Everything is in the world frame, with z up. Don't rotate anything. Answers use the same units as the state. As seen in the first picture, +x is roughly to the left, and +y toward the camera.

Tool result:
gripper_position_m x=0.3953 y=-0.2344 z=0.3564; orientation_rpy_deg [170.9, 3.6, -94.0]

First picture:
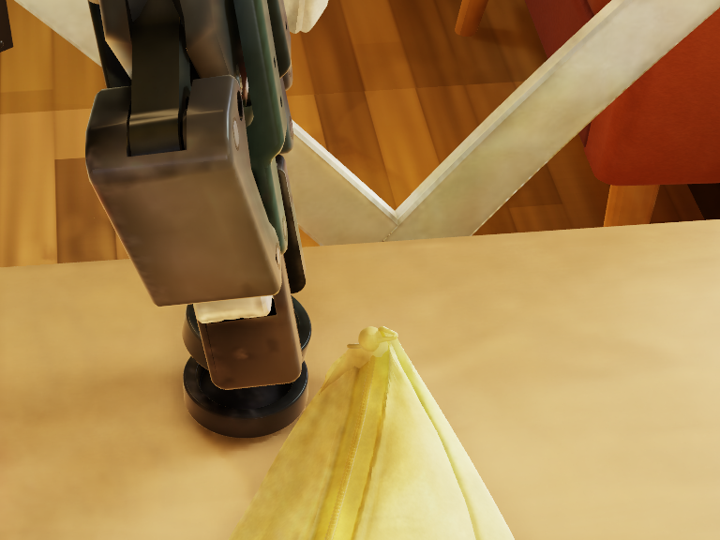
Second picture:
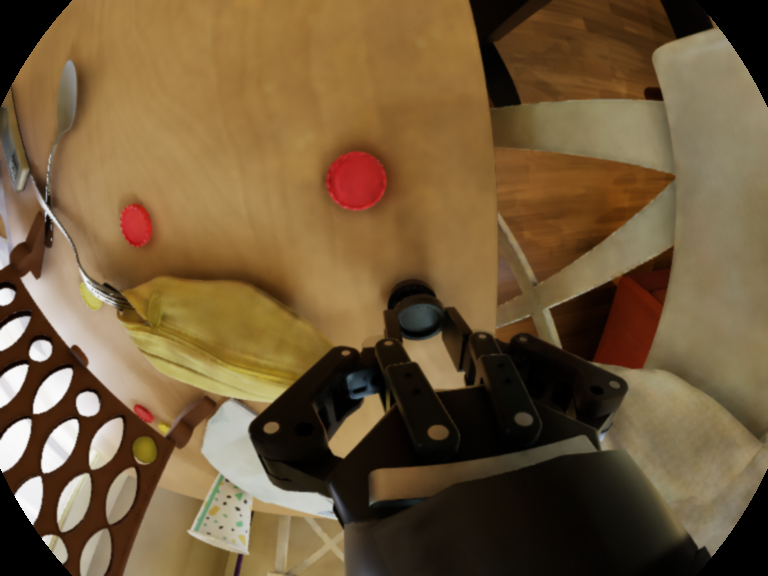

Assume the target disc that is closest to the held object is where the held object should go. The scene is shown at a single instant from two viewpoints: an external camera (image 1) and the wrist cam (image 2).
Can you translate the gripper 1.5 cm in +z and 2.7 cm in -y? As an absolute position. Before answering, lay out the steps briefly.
Now at x=0.3953 y=-0.2344 z=0.3564
Move by x=0.0000 y=-0.0270 z=0.0150
x: 0.3953 + 0.0000 = 0.3953
y: -0.2344 - 0.0270 = -0.2614
z: 0.3564 + 0.0150 = 0.3714
So: x=0.3953 y=-0.2614 z=0.3714
